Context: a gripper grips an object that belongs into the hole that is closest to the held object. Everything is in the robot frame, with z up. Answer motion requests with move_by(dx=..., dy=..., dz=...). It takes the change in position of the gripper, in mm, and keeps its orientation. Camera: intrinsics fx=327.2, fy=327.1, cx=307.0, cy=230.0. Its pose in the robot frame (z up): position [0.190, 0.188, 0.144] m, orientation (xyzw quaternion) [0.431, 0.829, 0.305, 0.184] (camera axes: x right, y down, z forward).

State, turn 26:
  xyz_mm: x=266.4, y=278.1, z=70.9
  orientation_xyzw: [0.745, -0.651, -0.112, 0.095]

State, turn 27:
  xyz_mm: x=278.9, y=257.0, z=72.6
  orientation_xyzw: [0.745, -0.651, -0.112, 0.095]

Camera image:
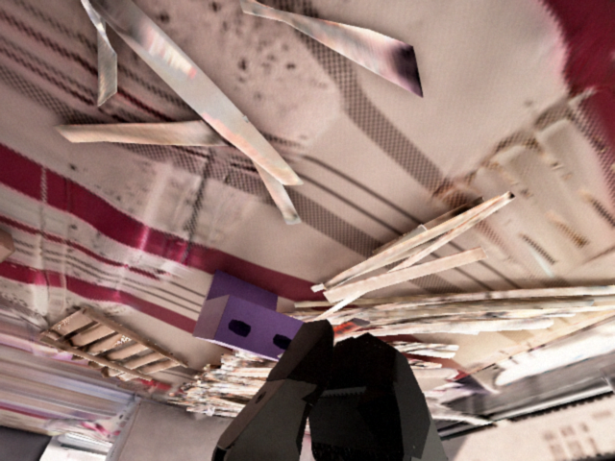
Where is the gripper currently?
x=278.9, y=257.0, z=72.6

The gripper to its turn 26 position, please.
move_by(dx=-12.5, dy=21.1, dz=-1.7)

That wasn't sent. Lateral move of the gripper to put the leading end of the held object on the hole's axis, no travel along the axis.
move_by(dx=-3.1, dy=-2.5, dz=-6.2)
